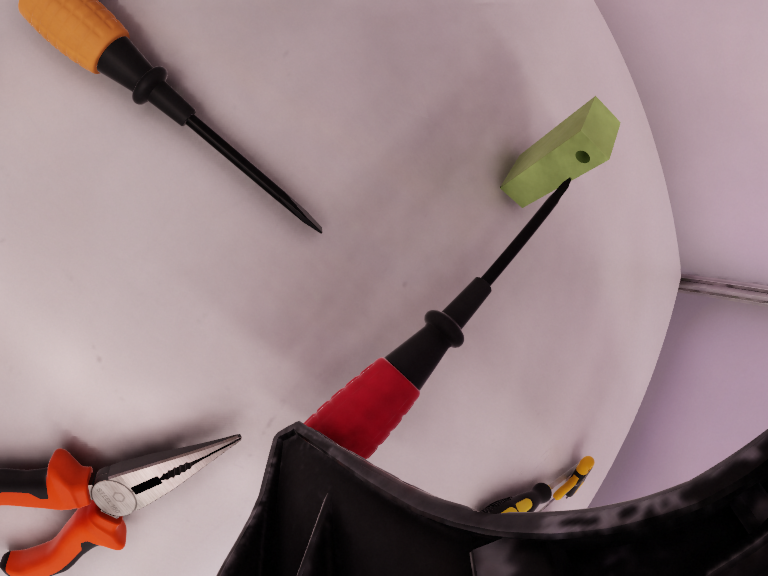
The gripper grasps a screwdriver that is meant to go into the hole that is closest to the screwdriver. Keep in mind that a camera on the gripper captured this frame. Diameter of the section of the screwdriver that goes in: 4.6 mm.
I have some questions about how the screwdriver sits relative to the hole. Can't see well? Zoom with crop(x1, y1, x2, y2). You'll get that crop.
crop(520, 120, 630, 230)
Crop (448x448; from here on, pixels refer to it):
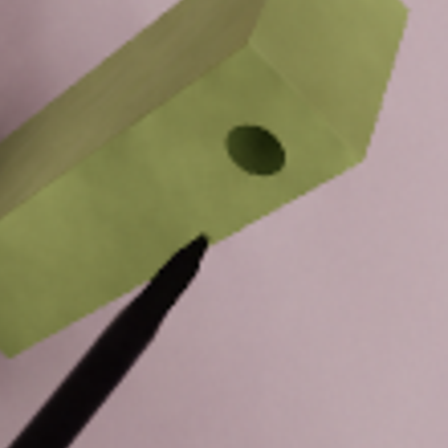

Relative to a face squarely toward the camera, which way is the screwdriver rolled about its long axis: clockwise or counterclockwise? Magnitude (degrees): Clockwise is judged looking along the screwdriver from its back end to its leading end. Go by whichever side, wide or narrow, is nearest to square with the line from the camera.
Hard to tell from this view: somewhere between 18 degrees clockwise and 14 degrees counterclockwise. A closer look or another angle would help.

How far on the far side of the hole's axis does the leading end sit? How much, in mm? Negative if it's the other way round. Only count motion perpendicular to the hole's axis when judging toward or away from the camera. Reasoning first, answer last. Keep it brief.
Leading end at (204, 238), hole at (255, 150)
Gap along the axis ≈ 12.6 mm
Pushed straight in, it lands at (234, 168)
Its miss has a component of 25.4 px away from the camera
Scale that way ≈ 6.38 px/mm
Offset = 25.4 / 6.38 = 4.0 mm
Final answer: 4.0

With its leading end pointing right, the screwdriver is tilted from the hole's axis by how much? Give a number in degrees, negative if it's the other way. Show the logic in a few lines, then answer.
Leading end at (204, 238)
30 mm back along its center line: (69, 409)
If it were straight, that would be at (111, 437)
The difference has a component of 50.3 px left
At about 10.22 px/mm, that's 50.3 / 10.22 = 4.9 mm
Its back end leans asin(4.9 / 30) = 9° that way, so its leading end points right
Final answer: 9
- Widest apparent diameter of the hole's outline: 64 px
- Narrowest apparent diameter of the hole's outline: 46 px
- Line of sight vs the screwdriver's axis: 46 degrees
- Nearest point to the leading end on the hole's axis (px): (225, 221)
